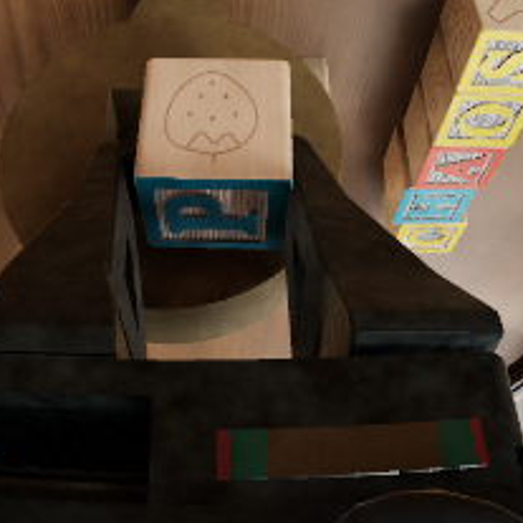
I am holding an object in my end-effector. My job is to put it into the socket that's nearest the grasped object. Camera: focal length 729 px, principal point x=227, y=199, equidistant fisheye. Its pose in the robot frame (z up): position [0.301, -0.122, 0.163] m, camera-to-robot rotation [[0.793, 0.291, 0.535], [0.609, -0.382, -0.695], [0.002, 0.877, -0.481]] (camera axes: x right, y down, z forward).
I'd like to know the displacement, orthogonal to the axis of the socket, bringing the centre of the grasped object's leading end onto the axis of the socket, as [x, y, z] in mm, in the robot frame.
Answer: [-10.2, -7.9, -18.6]
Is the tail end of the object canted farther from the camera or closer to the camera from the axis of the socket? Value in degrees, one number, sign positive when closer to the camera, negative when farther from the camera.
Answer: -1
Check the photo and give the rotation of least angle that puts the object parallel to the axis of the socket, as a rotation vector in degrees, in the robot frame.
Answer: [1, 1, 0]
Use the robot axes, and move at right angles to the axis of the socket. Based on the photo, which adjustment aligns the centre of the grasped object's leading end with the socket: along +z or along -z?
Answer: -z
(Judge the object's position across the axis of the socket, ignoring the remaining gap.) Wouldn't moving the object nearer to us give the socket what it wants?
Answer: No
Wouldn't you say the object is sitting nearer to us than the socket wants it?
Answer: Yes
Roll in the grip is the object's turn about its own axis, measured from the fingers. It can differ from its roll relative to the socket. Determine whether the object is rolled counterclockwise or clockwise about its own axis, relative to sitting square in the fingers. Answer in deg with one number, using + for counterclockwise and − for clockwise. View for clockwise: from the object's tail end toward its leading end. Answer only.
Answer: -2
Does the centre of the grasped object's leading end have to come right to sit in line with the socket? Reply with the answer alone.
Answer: no
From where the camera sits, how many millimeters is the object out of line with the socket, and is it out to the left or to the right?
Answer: 11.0 mm, to the right
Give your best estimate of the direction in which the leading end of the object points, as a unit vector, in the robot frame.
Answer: [0.61, -0.79, 0.02]
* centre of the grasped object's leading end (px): x=217, y=191
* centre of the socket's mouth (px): x=167, y=141
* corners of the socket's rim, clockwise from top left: x=109, y=89, x=235, y=89, x=233, y=201, x=95, y=199
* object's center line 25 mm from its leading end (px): x=215, y=128
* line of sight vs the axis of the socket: 34 degrees
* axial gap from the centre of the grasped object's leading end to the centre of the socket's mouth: 7.5 mm
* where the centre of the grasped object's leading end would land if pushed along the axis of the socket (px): x=218, y=206
